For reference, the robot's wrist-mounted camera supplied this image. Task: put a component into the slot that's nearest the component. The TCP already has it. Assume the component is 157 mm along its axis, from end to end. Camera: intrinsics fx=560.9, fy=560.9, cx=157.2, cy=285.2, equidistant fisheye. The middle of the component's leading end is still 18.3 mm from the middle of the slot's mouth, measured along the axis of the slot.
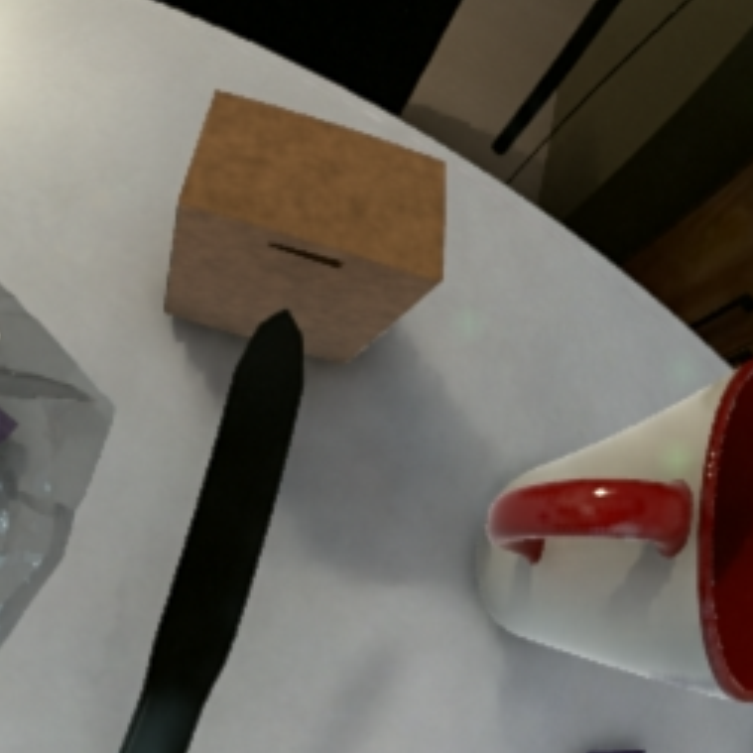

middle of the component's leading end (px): x=286, y=308
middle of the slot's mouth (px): x=305, y=255
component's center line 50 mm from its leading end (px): x=226, y=530
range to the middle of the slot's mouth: 14.0 cm
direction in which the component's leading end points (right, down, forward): [0.28, -0.93, 0.24]
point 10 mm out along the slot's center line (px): x=298, y=291
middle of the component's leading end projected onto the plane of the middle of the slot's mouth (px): x=300, y=239

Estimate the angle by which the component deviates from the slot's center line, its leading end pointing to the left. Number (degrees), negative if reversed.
-1

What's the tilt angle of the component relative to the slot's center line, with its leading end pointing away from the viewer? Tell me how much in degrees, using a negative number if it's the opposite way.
-10

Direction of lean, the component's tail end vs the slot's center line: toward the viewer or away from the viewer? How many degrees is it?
away, 10°

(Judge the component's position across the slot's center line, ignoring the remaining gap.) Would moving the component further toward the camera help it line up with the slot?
No

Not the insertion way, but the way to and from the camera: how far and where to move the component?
7 mm farther from the camera
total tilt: 10°
